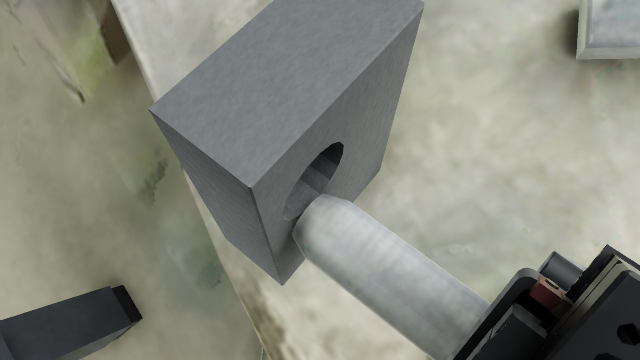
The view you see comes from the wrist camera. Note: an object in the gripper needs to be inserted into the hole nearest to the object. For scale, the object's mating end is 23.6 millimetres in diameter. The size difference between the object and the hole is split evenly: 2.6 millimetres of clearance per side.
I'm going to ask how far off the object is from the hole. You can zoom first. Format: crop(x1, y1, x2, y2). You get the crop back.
crop(180, 20, 520, 360)
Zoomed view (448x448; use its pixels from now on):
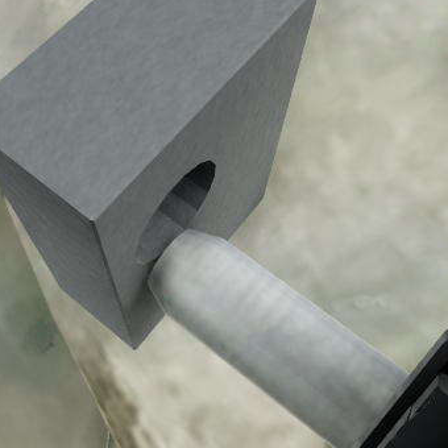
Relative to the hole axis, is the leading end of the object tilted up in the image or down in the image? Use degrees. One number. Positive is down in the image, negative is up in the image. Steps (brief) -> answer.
Leading end at [170, 257]
50 mm back along its center line: [337, 384]
If it were straight, that would be at [336, 384]
The difference has a component of 0.9 px up in the image
At about 4.32 px/mm, that's 0.9 / 4.32 = 0.2 mm
Its tail end leans asin(0.2 / 50) = 0° that way
=> 0
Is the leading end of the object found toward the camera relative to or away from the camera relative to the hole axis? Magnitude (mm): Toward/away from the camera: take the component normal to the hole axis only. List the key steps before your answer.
Leading end at [170, 257], hole at [176, 213]
Gap along the axis ≈ 1.2 mm
Pushed straight in, it lands at [166, 254]
Its miss has a component of 16.5 px away from the camera
Scale that way ≈ 1.07 px/mm
Offset = 16.5 / 1.07 = 15.4 mm
=> away, 15.4 mm
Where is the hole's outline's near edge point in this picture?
[162, 199]
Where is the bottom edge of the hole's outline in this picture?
[138, 264]
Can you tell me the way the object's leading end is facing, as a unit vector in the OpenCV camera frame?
[-0.78, -0.57, 0.27]
